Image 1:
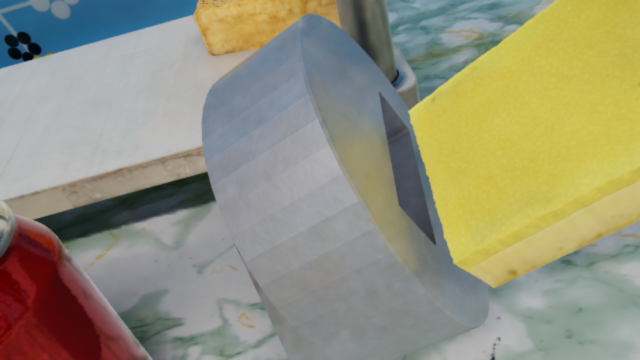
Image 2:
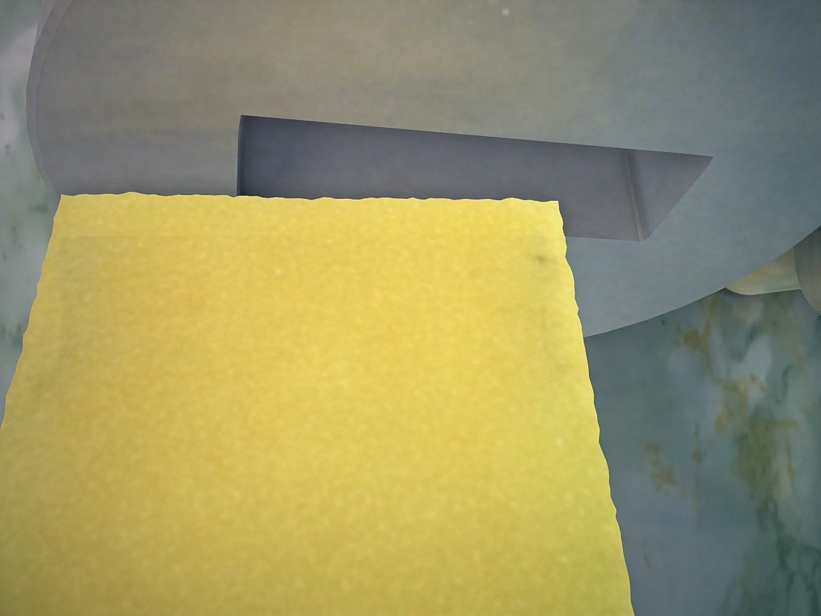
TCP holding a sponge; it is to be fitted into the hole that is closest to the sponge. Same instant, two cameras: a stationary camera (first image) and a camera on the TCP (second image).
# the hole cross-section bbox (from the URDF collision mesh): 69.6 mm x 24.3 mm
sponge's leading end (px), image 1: [444, 192]
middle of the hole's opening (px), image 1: [404, 160]
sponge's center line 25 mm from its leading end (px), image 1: [511, 151]
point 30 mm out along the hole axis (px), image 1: [478, 119]
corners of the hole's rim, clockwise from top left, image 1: [378, 89], [408, 129], [437, 248], [398, 205]
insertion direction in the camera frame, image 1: [-0.80, 0.47, 0.38]
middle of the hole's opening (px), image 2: [468, 185]
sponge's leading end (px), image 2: [316, 242]
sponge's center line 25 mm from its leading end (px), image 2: [312, 394]
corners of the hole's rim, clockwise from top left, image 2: [239, 113], [715, 156], [647, 241], [233, 213]
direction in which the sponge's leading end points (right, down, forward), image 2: [-0.04, -0.82, 0.57]
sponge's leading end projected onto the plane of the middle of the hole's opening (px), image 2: [316, 182]
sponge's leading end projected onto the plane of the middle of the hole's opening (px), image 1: [416, 206]
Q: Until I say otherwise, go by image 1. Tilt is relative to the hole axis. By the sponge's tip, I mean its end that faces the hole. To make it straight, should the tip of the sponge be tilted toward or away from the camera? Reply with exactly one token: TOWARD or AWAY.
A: TOWARD
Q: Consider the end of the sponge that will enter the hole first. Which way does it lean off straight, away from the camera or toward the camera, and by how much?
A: Away from the camera, 6°
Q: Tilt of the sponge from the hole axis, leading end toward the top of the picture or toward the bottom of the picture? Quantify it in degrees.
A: down, 4 degrees
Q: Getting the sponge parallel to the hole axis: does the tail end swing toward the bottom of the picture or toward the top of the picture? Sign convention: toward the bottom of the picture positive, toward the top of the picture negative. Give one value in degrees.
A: 4
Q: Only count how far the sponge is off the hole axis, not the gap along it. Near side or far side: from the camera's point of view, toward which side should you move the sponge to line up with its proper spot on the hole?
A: Far side
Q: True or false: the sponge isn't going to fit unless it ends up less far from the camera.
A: False
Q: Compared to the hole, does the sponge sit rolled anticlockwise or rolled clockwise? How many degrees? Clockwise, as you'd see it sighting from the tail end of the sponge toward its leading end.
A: anticlockwise, 7 degrees
